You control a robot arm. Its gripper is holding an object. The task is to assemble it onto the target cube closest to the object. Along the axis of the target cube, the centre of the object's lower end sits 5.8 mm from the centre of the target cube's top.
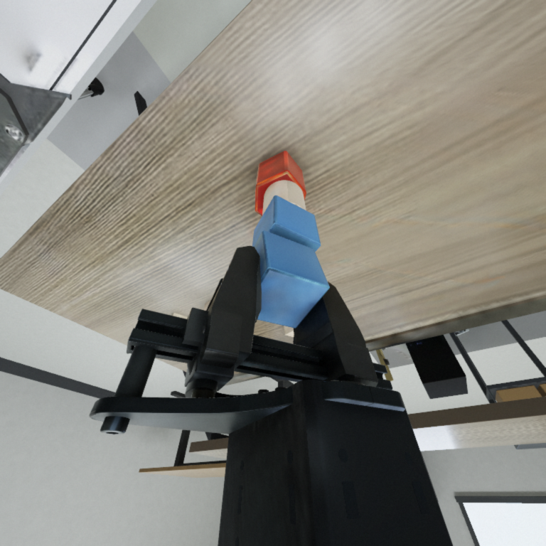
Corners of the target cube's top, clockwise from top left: (274,222), (322,245), (292,278), (249,261)

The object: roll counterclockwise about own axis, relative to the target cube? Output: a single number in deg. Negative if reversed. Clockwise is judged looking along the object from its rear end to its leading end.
1
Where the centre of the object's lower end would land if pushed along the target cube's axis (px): (276,254)
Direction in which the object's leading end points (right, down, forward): [-0.11, -0.64, 0.76]

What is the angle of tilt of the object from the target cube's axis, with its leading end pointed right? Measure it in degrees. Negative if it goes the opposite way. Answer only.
-7

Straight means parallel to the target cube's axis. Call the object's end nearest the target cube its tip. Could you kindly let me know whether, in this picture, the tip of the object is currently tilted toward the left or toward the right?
The tip is tilted toward the left.
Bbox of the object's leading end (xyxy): [239, 228, 315, 288]
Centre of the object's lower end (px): (276,261)

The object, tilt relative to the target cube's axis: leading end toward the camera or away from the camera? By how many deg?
Away, 5°

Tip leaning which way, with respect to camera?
Away from the camera.
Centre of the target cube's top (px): (284,253)
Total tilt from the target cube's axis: 9°
